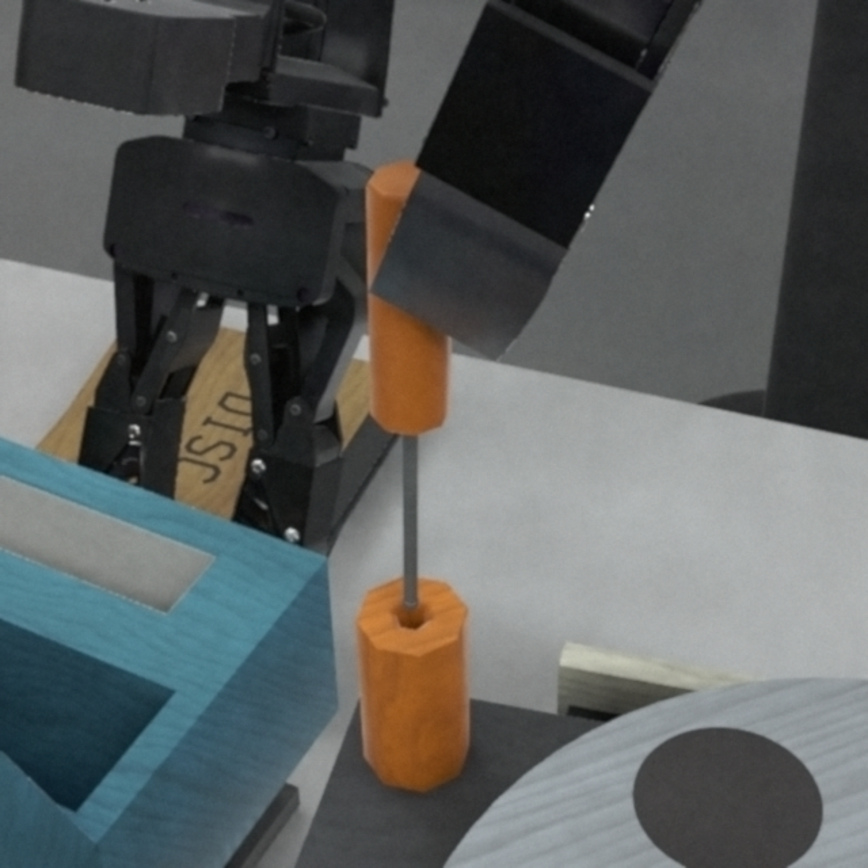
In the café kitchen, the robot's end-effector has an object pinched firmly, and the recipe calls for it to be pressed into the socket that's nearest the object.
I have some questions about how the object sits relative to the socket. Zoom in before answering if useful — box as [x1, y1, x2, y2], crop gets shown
[280, 470, 500, 690]
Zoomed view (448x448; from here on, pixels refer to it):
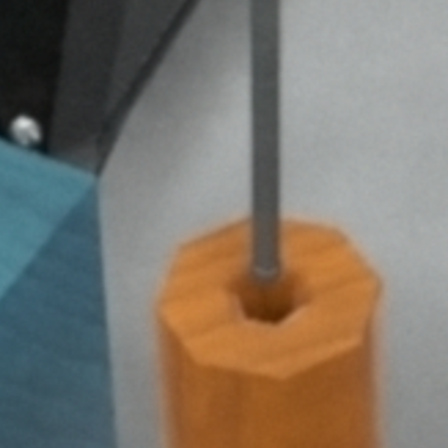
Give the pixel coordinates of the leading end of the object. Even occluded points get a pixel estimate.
(266, 281)
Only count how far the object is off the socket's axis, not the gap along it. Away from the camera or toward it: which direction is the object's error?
Toward the camera.
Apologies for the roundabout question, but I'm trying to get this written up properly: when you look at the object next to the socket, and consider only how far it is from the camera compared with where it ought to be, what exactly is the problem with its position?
It's too close to the camera
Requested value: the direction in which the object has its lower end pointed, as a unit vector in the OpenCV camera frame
[-0.01, 0.81, 0.58]
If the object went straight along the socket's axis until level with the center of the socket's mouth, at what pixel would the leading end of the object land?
(267, 328)
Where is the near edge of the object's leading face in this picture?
(266, 293)
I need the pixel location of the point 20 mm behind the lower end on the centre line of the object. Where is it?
(265, 125)
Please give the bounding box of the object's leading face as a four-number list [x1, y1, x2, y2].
[248, 269, 283, 293]
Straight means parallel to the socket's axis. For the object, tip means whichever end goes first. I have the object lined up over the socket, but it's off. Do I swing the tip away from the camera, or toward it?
Away from the camera.
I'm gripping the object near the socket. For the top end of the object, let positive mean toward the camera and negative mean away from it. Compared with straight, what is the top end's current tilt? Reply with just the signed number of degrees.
-5
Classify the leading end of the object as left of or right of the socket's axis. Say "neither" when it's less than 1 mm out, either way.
neither
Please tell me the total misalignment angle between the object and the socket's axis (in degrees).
5
